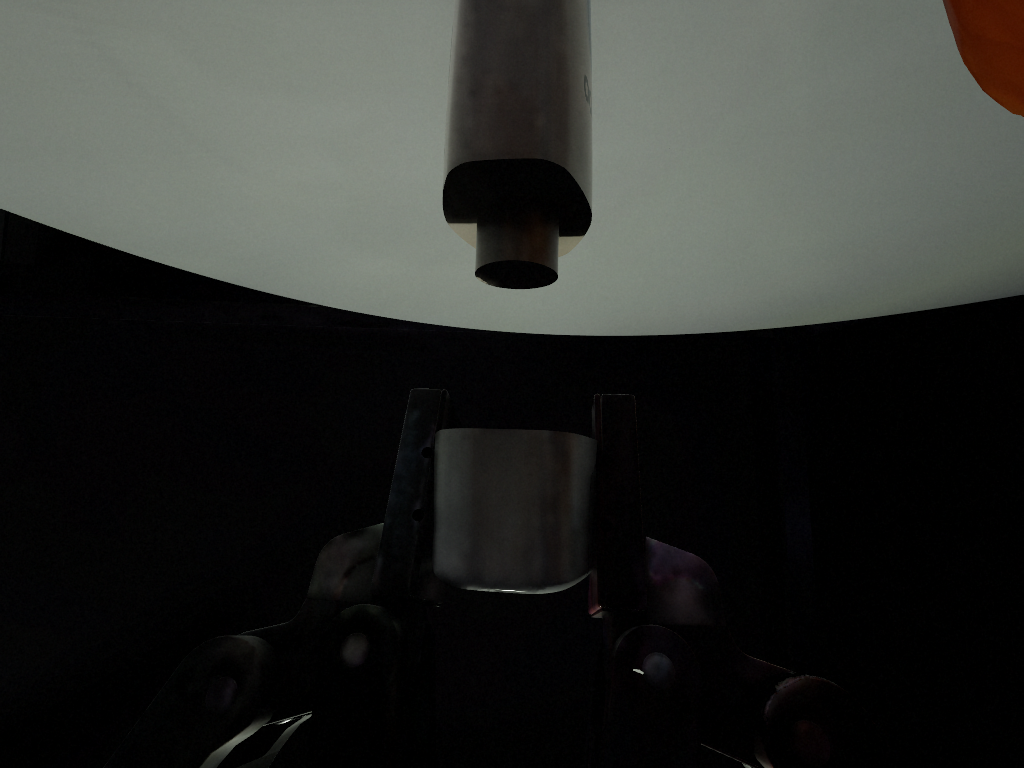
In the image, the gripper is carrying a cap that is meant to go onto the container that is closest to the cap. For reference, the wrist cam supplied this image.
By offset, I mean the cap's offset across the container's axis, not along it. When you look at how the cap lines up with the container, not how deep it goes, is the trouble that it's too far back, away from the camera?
No
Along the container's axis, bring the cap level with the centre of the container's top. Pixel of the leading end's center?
(523, 268)
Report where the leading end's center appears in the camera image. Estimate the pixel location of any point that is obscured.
(519, 441)
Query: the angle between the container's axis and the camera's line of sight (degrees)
71 degrees
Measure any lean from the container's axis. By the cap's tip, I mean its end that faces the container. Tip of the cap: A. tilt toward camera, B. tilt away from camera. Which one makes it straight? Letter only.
A
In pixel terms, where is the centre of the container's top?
(516, 276)
